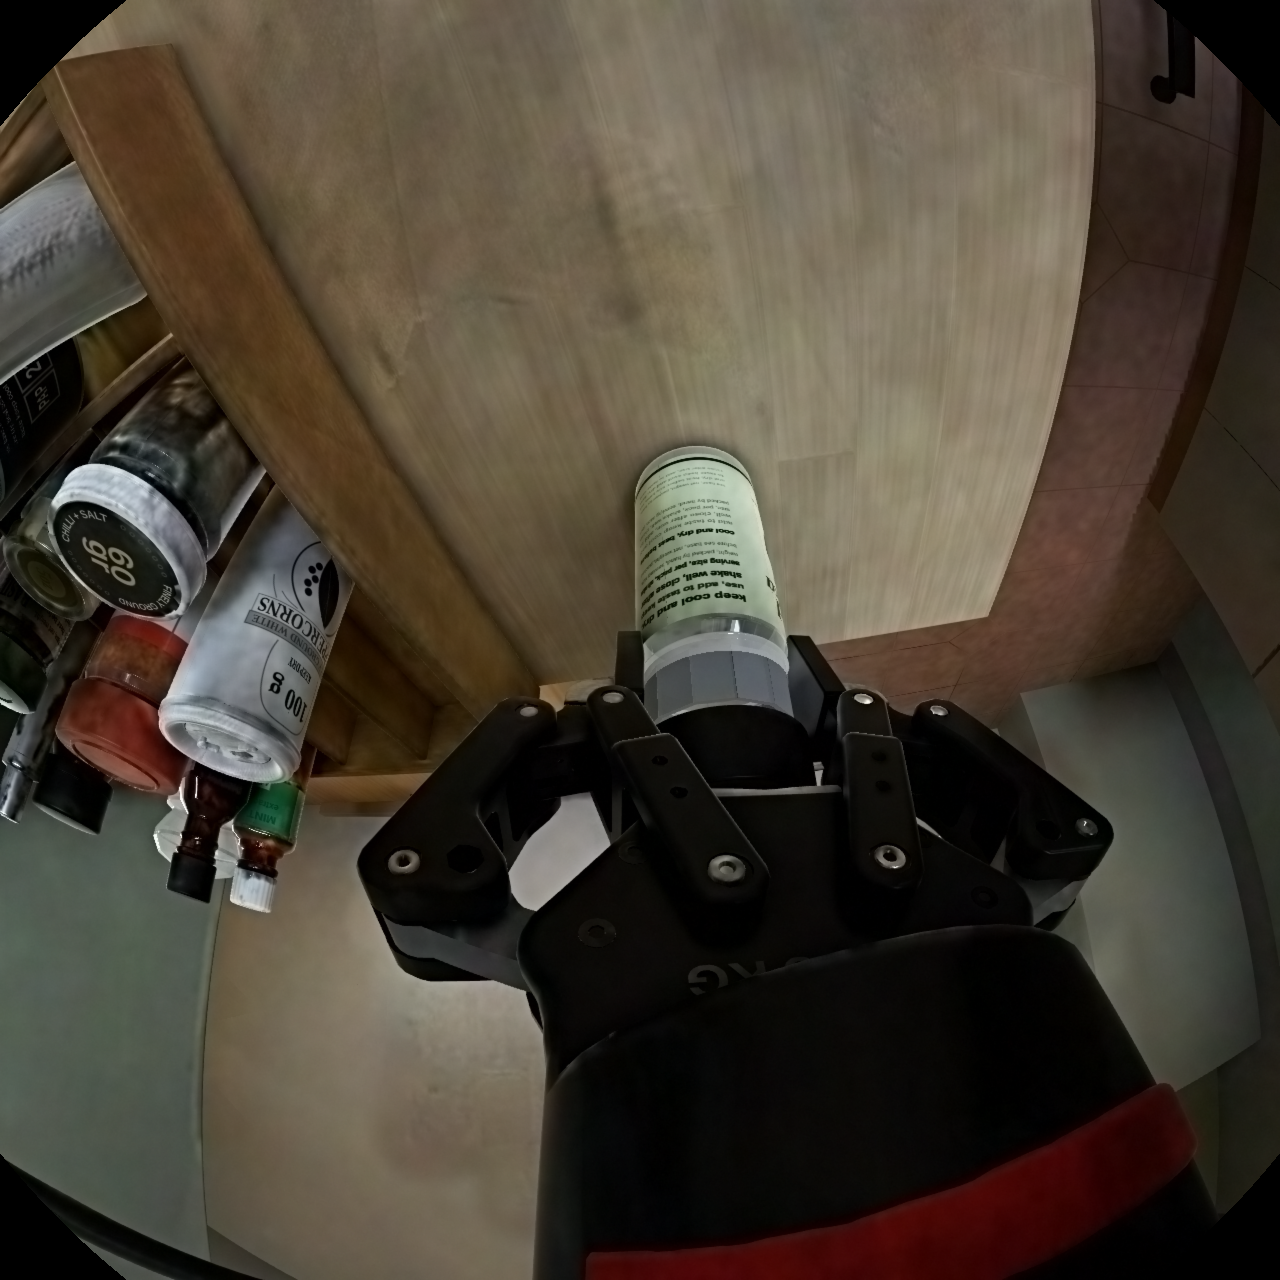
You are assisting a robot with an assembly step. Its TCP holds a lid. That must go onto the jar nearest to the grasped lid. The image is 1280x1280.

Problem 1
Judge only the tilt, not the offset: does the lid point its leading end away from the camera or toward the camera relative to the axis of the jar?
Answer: Away
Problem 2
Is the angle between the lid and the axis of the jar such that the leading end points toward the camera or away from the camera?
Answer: Away
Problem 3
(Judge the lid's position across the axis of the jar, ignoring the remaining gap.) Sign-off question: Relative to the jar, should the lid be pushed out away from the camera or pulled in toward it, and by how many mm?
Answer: Out away from the camera, 2.0 mm
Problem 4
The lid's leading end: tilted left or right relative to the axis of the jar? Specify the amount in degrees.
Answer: 0 deg
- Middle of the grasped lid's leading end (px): (721, 753)
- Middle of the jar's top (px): (720, 735)
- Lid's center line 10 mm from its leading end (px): (724, 786)
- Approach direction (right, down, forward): [-0.02, -0.81, 0.59]
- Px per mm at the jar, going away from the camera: 1.5
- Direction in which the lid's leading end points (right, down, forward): [-0.01, -0.76, 0.65]
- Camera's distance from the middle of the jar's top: 16.1 cm
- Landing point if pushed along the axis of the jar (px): (718, 732)
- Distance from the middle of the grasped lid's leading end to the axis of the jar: 2.0 mm
